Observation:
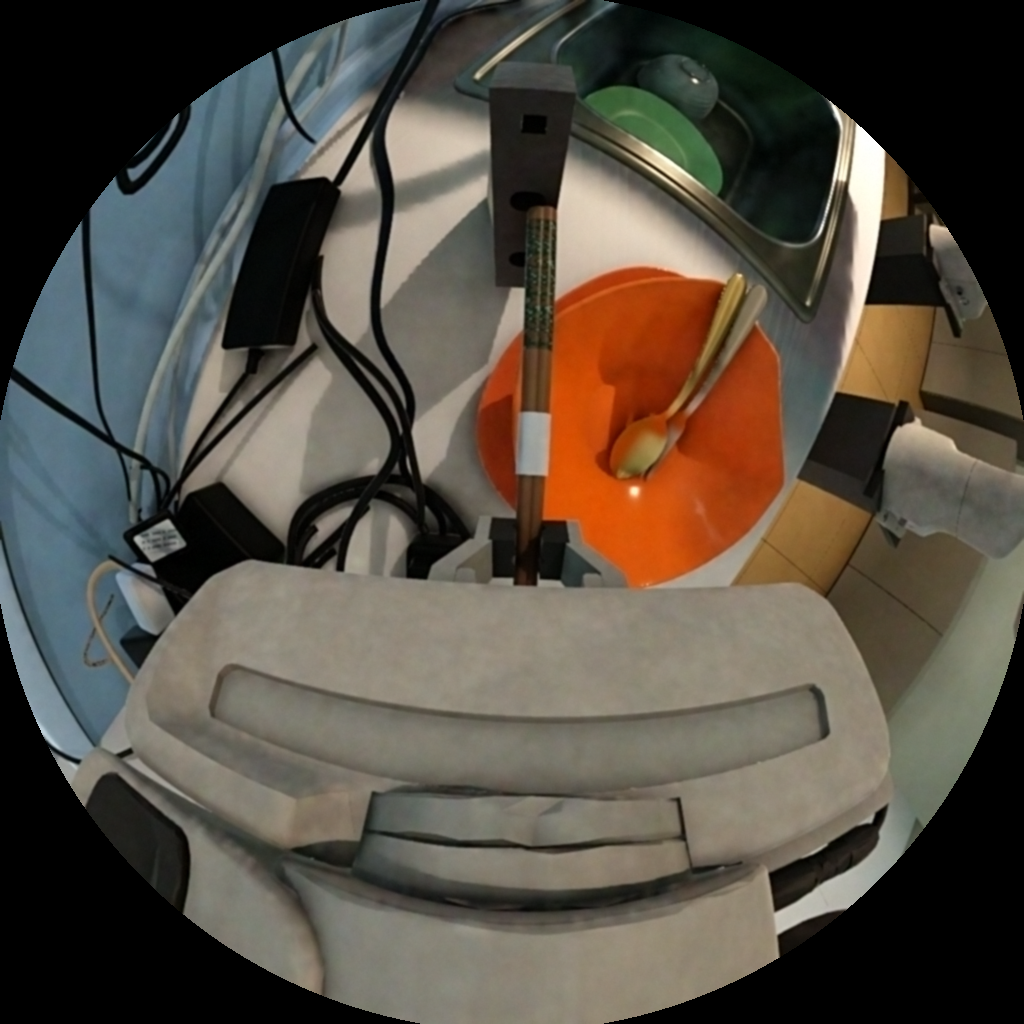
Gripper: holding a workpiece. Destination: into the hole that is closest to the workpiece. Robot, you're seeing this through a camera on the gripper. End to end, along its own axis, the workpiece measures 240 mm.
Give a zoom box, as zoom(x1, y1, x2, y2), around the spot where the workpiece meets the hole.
zoom(450, 170, 610, 330)
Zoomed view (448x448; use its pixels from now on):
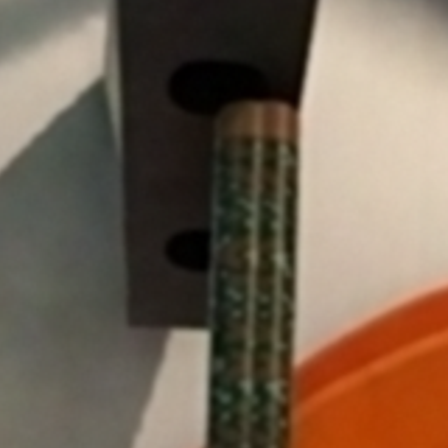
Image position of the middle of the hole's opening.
(218, 89)
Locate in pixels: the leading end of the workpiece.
(259, 117)
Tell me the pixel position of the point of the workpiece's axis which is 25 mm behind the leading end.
(255, 228)
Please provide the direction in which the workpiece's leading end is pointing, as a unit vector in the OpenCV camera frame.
[0.05, -0.99, -0.10]
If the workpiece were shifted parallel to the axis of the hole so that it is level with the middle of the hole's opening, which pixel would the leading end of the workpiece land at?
(259, 98)
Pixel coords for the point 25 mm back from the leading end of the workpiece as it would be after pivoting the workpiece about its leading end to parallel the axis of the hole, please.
(256, 214)
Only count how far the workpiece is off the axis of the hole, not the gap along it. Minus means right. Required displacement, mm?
6.6 mm
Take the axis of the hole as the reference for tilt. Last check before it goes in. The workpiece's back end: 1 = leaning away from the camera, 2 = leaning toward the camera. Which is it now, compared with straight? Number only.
1
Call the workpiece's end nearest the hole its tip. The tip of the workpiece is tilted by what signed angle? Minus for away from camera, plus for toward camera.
+8°
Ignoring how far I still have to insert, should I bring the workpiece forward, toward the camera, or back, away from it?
I should bring it forward.
